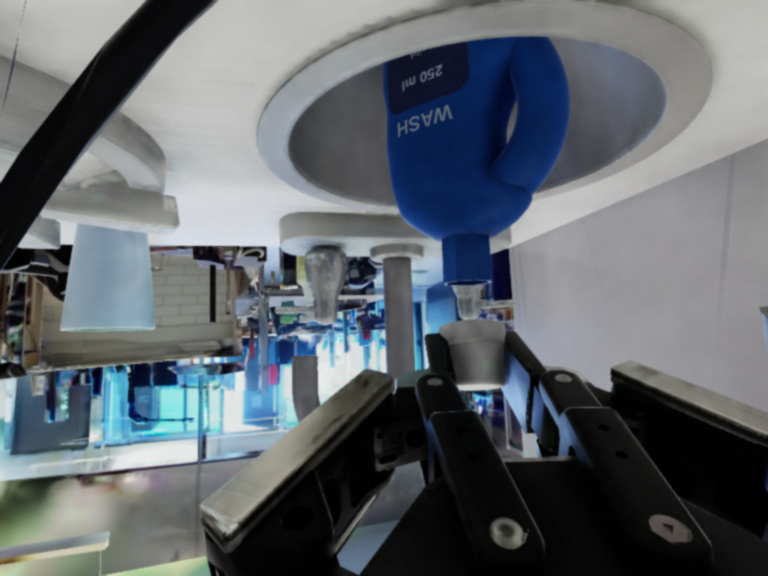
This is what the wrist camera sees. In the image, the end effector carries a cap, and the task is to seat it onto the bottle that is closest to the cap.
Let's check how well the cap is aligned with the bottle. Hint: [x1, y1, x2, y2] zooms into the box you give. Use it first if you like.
[380, 260, 580, 460]
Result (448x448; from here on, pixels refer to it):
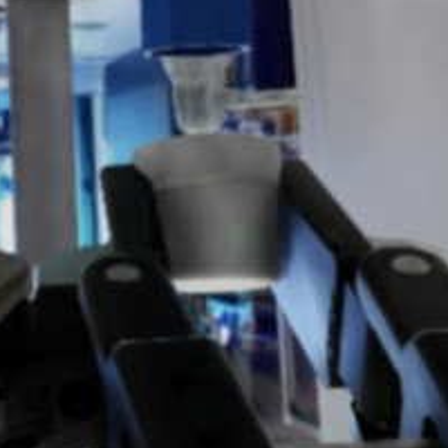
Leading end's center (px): (204, 151)
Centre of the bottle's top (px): (196, 52)
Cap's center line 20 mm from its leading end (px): (213, 267)
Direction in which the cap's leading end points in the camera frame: [-0.01, -0.94, 0.33]
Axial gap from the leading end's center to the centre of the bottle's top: 18 mm
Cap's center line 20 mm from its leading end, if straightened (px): (210, 268)
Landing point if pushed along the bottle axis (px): (198, 48)

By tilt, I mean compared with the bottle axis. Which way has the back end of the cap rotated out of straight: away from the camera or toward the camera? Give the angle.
Toward the camera, 13°

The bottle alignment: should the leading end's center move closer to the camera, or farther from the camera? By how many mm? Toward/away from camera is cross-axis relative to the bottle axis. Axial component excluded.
Can't tell exactly from this view: probably between 1 mm closer and 14 mm farther. I'd look again from closer, or from another side.
